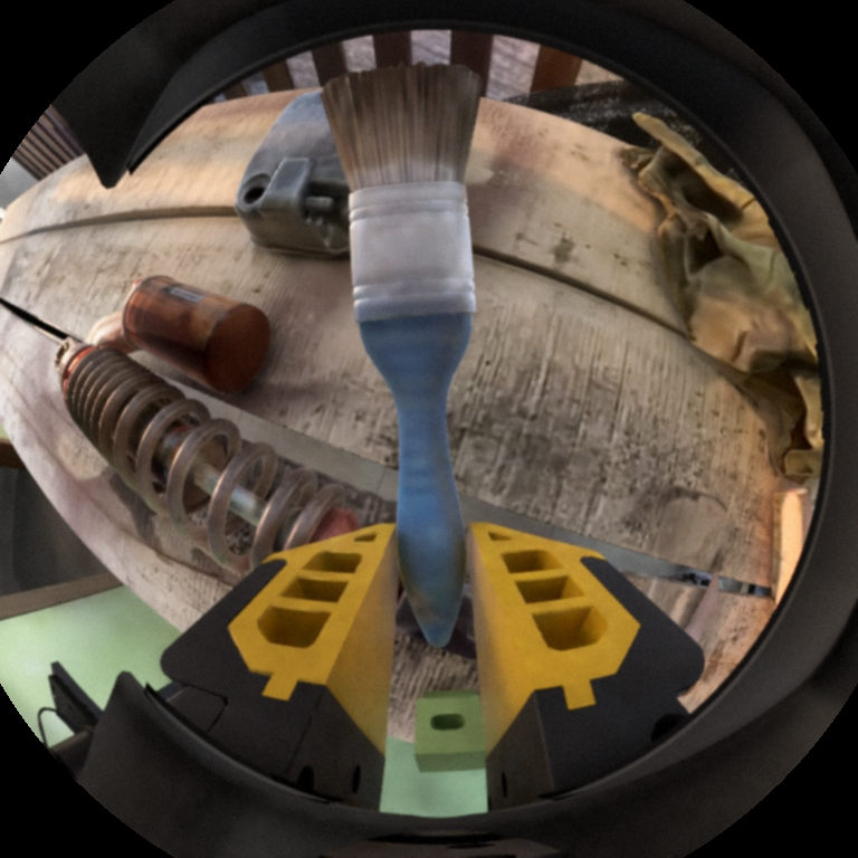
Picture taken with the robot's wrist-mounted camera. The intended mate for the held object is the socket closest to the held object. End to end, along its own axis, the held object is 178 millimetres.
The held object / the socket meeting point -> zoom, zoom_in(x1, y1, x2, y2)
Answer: zoom_in(270, 490, 550, 770)
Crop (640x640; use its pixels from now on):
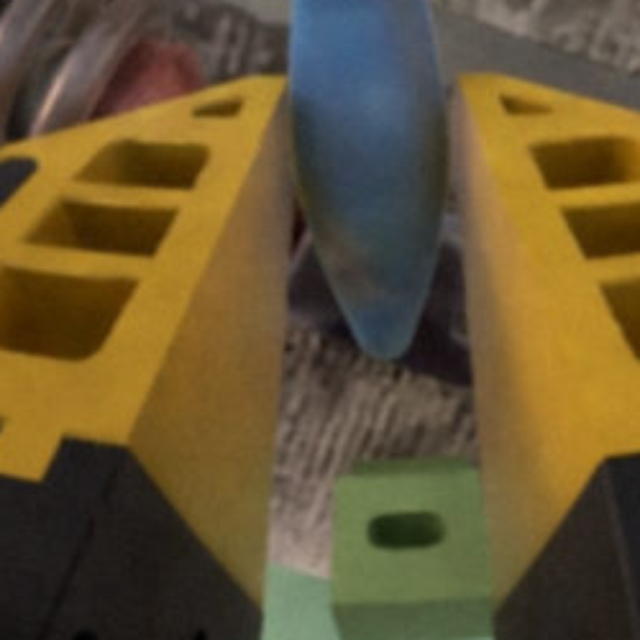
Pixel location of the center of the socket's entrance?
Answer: [406, 530]
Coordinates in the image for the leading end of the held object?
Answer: [386, 354]
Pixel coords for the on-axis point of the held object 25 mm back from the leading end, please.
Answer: [377, 236]
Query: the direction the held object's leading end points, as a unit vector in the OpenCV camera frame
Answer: [0.06, 0.97, 0.24]
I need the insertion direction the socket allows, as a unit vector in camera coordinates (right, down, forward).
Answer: [0.08, 0.98, 0.18]
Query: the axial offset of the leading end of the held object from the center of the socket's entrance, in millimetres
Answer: 41.7
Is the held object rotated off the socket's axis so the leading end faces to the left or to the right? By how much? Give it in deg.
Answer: 1.0° left
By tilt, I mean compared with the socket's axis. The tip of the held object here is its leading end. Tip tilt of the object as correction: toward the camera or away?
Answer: As correction, the tip should be tilted 3.4° toward the camera.
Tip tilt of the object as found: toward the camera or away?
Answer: As found, the tip is tilted 3.4° away from the camera.
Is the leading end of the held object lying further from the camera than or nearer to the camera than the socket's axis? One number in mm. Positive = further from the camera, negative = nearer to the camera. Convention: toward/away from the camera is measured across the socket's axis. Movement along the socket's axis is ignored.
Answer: 8.0
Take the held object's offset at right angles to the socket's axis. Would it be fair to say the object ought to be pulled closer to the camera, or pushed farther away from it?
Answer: pulled
